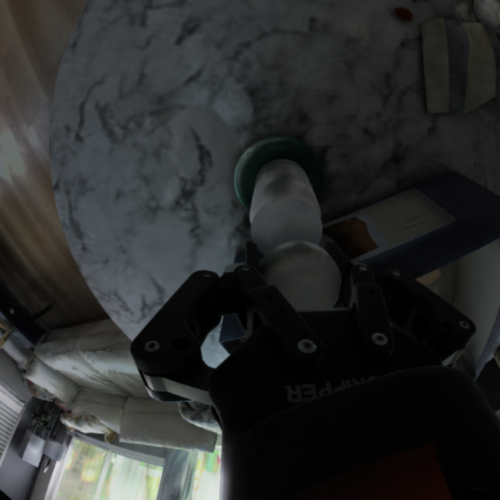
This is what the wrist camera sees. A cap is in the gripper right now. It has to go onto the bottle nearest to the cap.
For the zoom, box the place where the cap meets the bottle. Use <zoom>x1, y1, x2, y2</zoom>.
<zoom>200, 160, 370, 330</zoom>
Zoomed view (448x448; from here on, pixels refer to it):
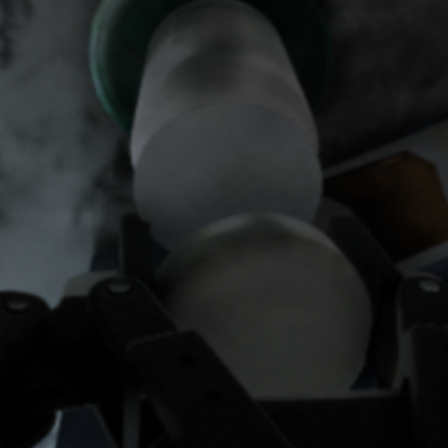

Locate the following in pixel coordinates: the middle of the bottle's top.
(228, 190)

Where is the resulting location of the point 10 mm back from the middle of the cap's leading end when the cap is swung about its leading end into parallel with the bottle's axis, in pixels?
(254, 346)

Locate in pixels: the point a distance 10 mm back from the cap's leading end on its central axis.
(261, 338)

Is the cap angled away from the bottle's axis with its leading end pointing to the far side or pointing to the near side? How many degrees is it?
far side, 12°

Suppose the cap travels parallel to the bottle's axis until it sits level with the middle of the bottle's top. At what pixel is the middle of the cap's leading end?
(248, 273)

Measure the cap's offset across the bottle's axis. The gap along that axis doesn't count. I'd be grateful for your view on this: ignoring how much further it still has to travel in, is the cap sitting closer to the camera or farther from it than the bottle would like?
farther

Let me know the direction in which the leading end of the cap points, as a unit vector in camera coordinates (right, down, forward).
[-0.03, -0.35, 0.93]

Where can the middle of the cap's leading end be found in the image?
(252, 316)

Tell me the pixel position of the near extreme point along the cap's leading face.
(240, 214)

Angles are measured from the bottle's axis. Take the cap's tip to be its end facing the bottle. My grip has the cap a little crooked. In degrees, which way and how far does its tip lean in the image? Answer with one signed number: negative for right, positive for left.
8°
